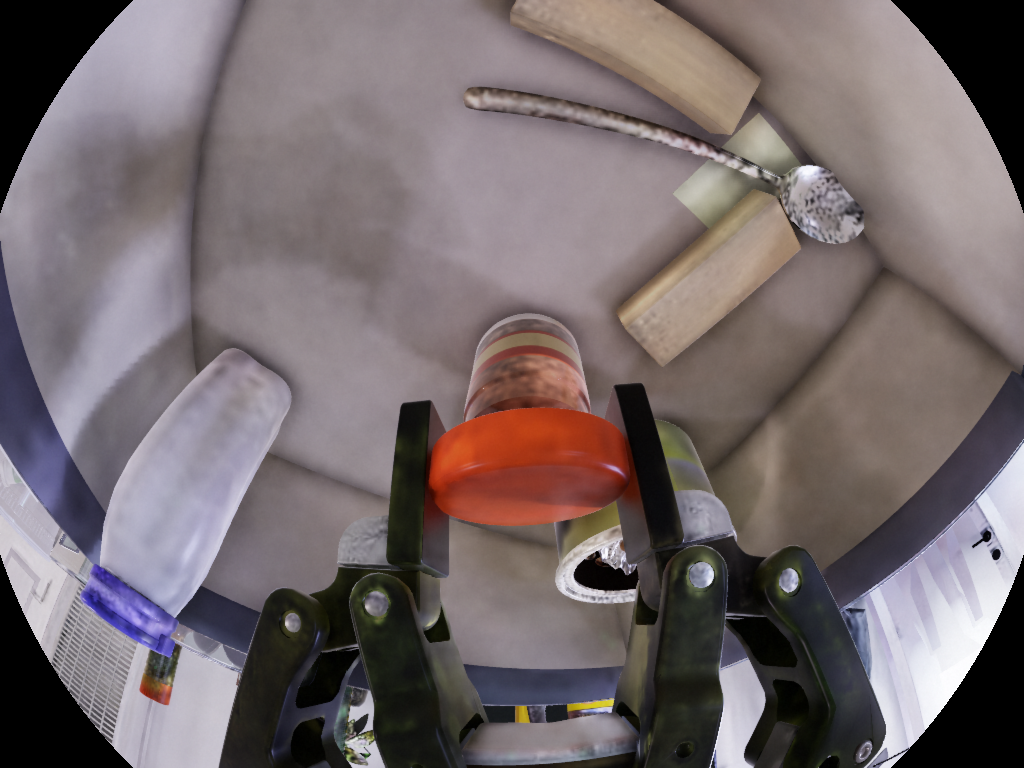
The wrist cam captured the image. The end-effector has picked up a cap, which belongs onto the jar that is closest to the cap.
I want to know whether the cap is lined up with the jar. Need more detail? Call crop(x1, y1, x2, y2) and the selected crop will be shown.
crop(270, 170, 780, 680)
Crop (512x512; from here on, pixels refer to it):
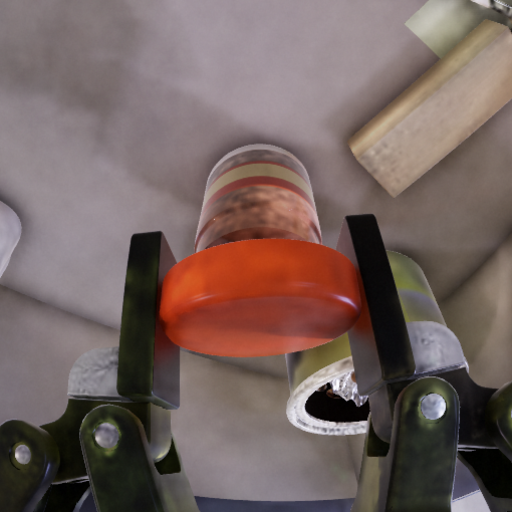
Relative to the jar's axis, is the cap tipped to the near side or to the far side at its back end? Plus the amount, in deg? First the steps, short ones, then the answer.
If it were straight, the cap would be seen about 49° from end-on
It's seen about 65° from end-on
Its back end leans 65 - 49 = 16° to the far side, so its leading end points to the near side
Answer: 16 degrees to the far side
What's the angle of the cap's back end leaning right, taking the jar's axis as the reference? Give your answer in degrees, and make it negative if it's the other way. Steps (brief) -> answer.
Leading end at (259, 289)
10 mm back along its center line: (262, 331)
If it were straight, that would be at (261, 325)
The difference has a component of 0.9 px right
At about 4.81 px/mm, that's 0.9 / 4.81 = 0.2 mm
Its back end leans asin(0.2 / 10) = 1° that way, so its leading end points left
Answer: +1
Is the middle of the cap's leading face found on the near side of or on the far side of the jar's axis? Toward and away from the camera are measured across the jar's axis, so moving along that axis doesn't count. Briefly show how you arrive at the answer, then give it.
Leading end at (259, 289), jar at (258, 278)
Gap along the axis ≈ 22.1 mm
Pushed straight on, it lands at (256, 227)
Its miss has a component of 50.9 px to the near side
Scale that way ≈ 2.56 px/mm
Offset = 50.9 / 2.56 = 19.9 mm
Answer: Near side
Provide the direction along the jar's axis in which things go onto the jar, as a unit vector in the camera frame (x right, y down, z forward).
[-0.01, -0.60, 0.80]
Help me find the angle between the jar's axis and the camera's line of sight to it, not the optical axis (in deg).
47
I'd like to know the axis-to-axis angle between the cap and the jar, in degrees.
17
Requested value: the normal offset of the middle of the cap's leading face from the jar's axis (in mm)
19.9
